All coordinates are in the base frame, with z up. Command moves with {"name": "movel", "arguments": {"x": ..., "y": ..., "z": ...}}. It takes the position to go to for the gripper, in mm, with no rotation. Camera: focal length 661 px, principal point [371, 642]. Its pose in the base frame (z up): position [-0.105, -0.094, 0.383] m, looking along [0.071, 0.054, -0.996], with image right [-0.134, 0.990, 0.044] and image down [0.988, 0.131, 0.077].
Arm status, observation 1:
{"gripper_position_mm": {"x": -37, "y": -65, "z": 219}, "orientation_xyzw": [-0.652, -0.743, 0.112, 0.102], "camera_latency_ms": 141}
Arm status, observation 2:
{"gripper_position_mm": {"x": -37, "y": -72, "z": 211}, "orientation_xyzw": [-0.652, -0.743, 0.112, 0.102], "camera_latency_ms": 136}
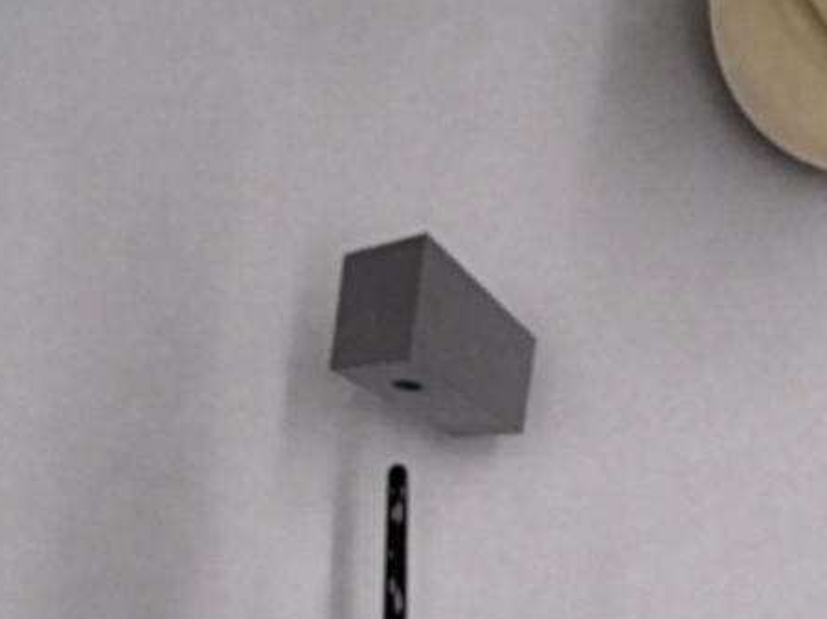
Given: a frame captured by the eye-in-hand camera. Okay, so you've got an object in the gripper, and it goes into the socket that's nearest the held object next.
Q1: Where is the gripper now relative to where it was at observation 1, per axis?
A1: {"x": 0, "y": -7, "z": -8}
